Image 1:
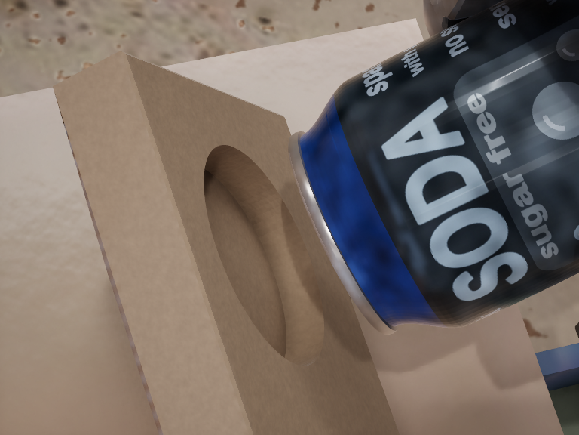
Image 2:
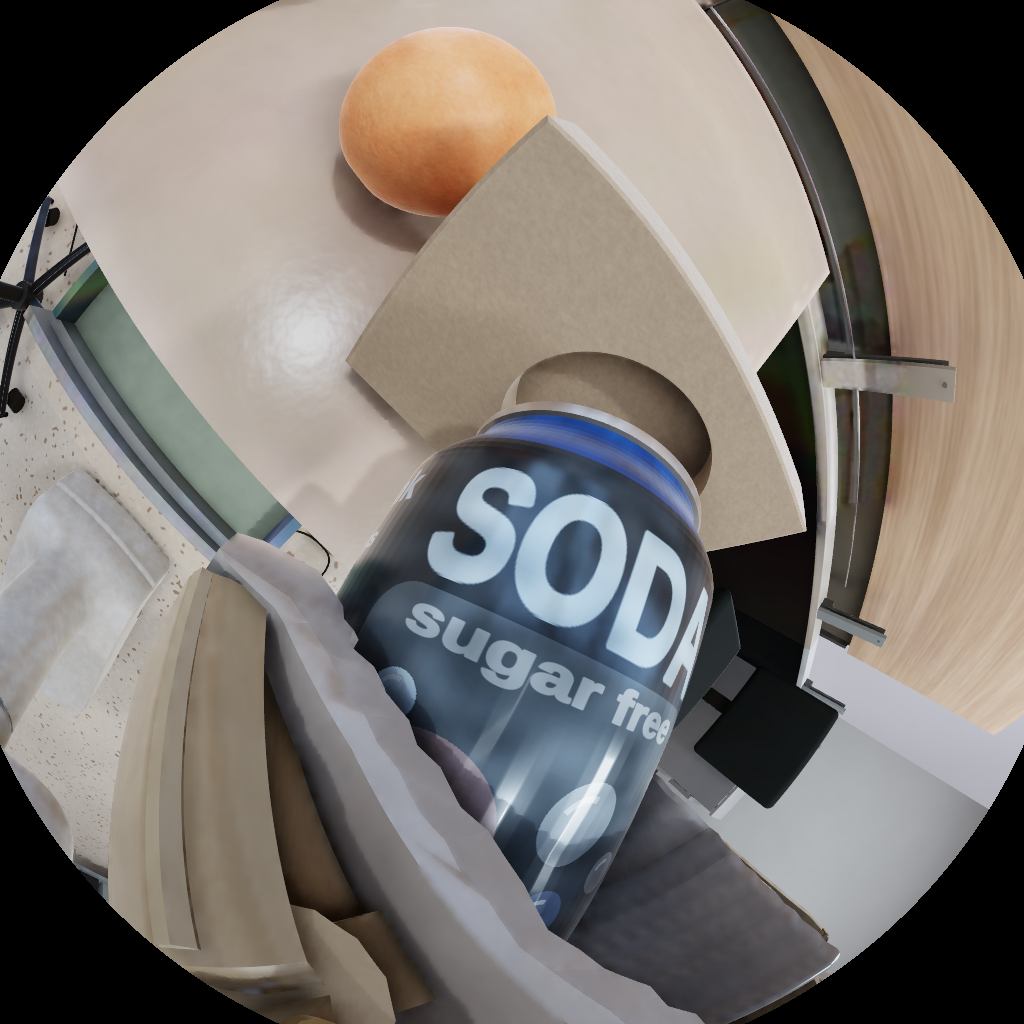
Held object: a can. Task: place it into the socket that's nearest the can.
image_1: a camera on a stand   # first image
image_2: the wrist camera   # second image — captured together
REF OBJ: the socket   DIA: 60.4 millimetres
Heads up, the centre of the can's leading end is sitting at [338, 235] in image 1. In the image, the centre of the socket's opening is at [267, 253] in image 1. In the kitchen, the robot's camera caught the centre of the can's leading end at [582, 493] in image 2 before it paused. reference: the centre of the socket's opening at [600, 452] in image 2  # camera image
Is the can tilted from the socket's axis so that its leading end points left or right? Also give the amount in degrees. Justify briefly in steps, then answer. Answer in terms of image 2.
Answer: Leading end at [582, 493]
50 mm back along its center line: [483, 705]
If it were straight, that would be at [488, 704]
The difference has a component of 4.0 px left
At about 5.71 px/mm, that's 4.0 / 5.71 = 0.7 mm
Its tail end leans asin(0.7 / 50) = 1° that way, so its leading end points right
Answer: right, 1°

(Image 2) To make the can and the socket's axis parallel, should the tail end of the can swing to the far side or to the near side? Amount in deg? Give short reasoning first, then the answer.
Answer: If it were straight, the can would be seen about 49° from end-on
It's seen about 57° from end-on
Its tail end leans 57 - 49 = 8° to the far side, so its leading end points to the near side
Answer: near side, 8°

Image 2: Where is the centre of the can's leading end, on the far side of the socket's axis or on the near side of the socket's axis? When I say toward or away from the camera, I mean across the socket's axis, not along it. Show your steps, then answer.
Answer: Image 2: leading end at [582, 493], socket at [600, 452]
Image 1: leading end at [338, 235], socket at [267, 253]
Let g be the gap along the axis, d the offset away from image 2's camera, and s the offset to the right in image 2
s ≈ -0.3 mm
In image 2 it looks 10.1 mm out along the axis: 0.67 g + 0.74 d = 10.1
In image 1 it looks 17.9 mm out along the axis: 0.94 g + 0.31 d - 0.16 s = 17.9
Solving: g = 20.7 mm, d = -5.1 mm
Answer: near side
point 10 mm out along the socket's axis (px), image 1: [301, 238]
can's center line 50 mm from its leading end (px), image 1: [526, 144]
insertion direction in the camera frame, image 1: [-0.87, 0.38, 0.32]
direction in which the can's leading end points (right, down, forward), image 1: [-0.88, 0.43, 0.20]
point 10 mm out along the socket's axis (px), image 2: [590, 477]
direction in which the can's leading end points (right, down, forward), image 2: [0.42, -0.79, 0.45]
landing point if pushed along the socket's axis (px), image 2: [604, 438]
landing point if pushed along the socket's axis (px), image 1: [266, 265]

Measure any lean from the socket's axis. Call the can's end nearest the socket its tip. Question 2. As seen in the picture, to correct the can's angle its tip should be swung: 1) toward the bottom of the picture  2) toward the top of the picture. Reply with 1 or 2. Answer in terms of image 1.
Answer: 2

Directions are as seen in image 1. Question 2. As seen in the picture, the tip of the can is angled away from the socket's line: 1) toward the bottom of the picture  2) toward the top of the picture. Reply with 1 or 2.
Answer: 1
